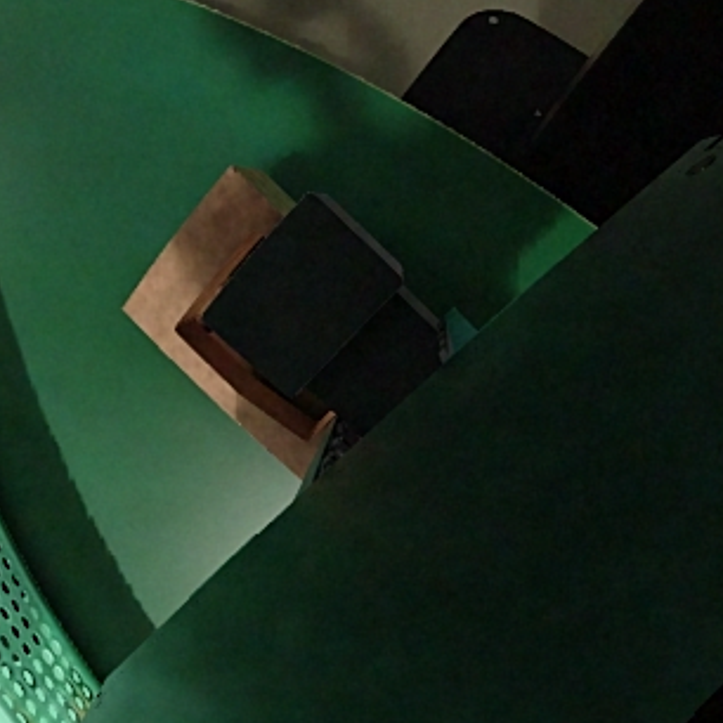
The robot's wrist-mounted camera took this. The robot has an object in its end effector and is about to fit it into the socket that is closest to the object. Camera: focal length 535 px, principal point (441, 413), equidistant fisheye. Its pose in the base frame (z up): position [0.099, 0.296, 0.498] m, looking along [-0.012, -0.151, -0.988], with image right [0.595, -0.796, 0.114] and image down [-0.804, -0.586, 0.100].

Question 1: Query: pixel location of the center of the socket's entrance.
(275, 344)
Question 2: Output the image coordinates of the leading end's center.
(344, 310)
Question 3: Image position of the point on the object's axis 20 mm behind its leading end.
(338, 325)
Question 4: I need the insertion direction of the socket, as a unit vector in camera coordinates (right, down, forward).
[0.01, -0.37, 0.93]
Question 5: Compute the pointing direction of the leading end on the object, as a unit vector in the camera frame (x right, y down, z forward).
[-0.08, -0.39, 0.92]
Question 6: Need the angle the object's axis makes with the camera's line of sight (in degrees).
13
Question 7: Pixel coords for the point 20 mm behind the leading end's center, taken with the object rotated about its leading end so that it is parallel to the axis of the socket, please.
(332, 324)
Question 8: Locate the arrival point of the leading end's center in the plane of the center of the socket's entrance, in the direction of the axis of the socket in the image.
(347, 307)
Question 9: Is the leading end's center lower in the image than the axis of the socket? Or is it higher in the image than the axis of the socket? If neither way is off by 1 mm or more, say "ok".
higher
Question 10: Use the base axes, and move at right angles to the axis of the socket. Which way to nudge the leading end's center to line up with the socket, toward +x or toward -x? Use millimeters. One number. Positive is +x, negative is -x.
-24
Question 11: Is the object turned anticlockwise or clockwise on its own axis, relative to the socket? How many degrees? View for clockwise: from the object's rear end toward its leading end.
1° anticlockwise
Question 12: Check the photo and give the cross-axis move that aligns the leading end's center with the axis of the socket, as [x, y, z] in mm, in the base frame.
[-24.2, 13.5, -6.4]
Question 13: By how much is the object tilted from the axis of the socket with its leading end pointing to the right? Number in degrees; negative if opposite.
-5
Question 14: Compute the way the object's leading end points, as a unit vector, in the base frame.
[0.25, 0.16, -0.96]
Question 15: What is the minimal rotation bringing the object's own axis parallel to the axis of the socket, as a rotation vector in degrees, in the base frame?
[-5, -2, -2]
